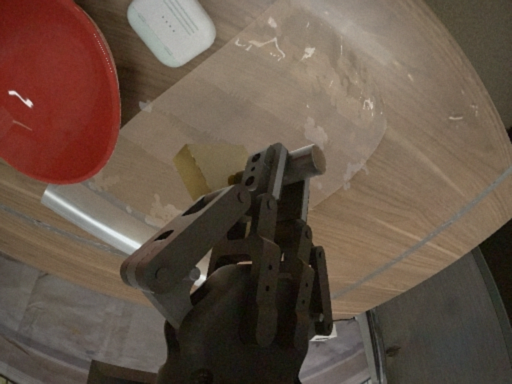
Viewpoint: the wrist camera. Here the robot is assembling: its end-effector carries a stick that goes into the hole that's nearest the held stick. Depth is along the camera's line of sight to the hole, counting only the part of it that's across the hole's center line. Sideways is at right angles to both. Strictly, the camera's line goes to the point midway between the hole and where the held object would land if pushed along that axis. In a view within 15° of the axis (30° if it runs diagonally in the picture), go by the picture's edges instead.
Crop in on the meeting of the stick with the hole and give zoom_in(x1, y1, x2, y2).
zoom_in(200, 100, 330, 230)
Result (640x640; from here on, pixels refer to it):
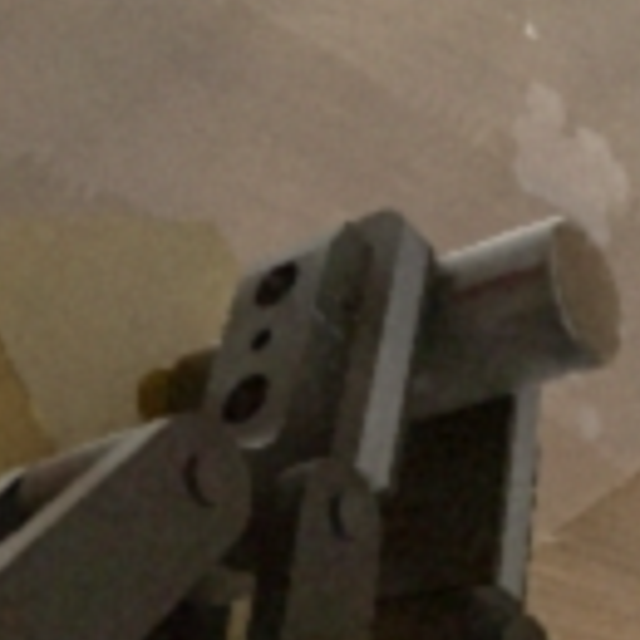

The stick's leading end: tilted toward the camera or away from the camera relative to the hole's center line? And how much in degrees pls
12 degrees away

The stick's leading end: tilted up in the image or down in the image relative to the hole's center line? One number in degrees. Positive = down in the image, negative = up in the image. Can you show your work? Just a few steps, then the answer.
Leading end at (207, 412)
50 mm back along its center line: (505, 316)
If it were straight, that would be at (474, 202)
The difference has a component of 106.0 px down in the image
At about 8.17 px/mm, that's 106.0 / 8.17 = 13.0 mm
Its rear end leans asin(13.0 / 50) = 15° that way, so its leading end points up in the image
Final answer: -15

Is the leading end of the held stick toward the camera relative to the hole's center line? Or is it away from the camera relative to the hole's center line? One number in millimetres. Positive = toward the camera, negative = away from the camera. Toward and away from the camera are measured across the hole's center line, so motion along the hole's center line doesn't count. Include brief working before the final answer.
Leading end at (207, 412), hole at (189, 426)
Gap along the axis ≈ 4.0 mm
Pushed straight in, it lands at (188, 427)
Its miss has a component of 1.3 px toward the camera
Scale that way ≈ 3.73 px/mm
Offset = 1.3 / 3.73 = 0.3 mm
Final answer: +0.3
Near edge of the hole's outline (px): (158, 451)
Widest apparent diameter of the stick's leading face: 126 px
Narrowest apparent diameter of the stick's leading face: 84 px
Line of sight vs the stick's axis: 48 degrees
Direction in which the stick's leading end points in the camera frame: [-0.74, 0.21, 0.63]
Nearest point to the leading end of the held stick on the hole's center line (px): (208, 411)
